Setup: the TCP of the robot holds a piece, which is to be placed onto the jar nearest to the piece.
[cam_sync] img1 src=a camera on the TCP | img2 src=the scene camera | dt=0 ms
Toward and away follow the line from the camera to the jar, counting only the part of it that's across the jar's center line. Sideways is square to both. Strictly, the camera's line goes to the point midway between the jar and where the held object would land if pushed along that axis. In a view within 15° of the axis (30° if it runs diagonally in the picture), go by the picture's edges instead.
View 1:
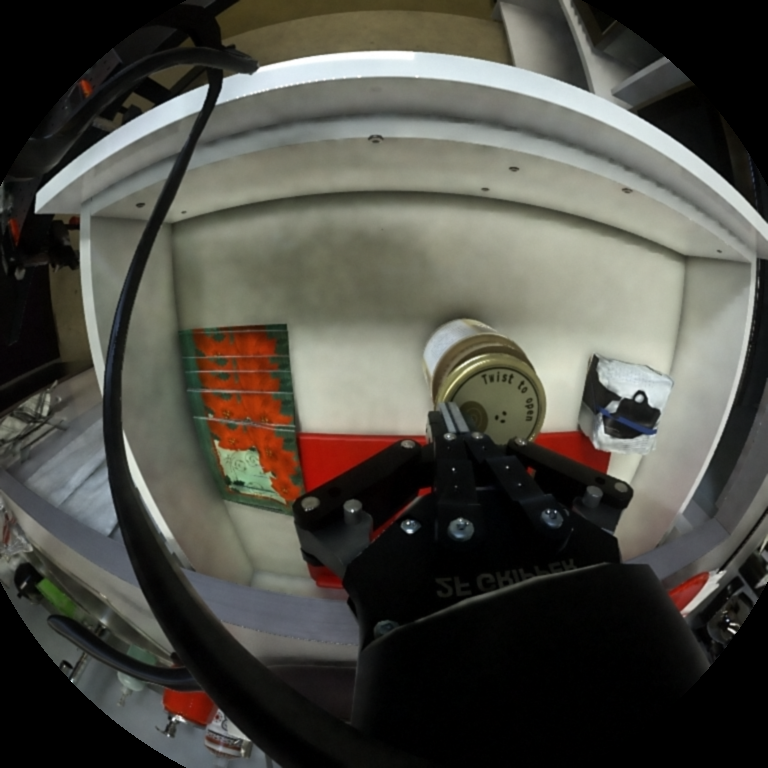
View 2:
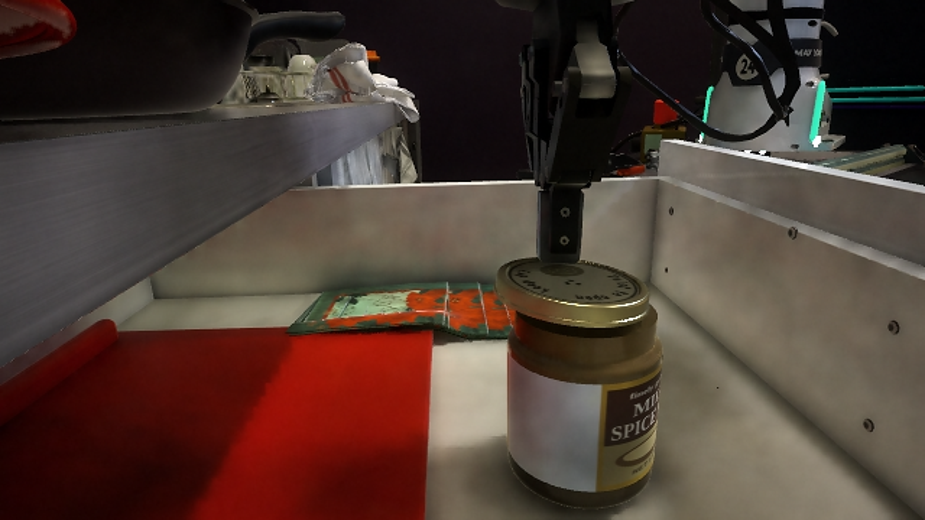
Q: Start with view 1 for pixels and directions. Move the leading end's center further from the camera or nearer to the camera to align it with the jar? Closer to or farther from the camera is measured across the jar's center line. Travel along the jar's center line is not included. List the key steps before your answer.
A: View 1: leading end at (490, 411), jar at (492, 396)
View 2: leading end at (569, 296), jar at (584, 309)
Let g be the gap along the axis, d the offset away from view 1's camera, and s the offset to the right in view 1
s ≈ -6.0 mm
In view 1 it looks 6.5 mm out along the axis: 0.5 g + 0.86 d + 0.03 s = 6.5
In view 2 it looks 5.6 mm out along the axis: 0.93 g - 0.3 d - 0.21 s = 5.6
Solving: g = 6.0 mm, d = 4.3 mm
So: Nearer
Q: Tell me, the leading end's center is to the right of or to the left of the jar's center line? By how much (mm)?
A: 6.0 mm left
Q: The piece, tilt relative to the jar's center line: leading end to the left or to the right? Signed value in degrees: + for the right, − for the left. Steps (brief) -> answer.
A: Leading end at (490, 411)
10 mm back along its center line: (496, 417)
If it were straight, that would be at (495, 418)
The difference has a component of 1.1 px to the right
At about 1.69 px/mm, that's 1.1 / 1.69 = 0.7 mm
Its rear end leans asin(0.7 / 10) = 4° that way, so its leading end points to the left
So: -4
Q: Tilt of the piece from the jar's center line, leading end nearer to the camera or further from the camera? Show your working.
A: If it were straight, the piece would be seen about 32° from end-on
It's seen about 29° from end-on
Its rear end leans 32 - 29 = 3° nearer to the camera, so its leading end points further from the camera
So: Further
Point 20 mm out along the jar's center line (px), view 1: (502, 410)
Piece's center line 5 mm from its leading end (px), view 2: (570, 286)
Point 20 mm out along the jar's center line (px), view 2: (586, 269)
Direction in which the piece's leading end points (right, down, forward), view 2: [-0.07, 0.95, 0.29]
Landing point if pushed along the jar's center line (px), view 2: (569, 308)
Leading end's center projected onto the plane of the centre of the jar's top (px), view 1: (487, 407)
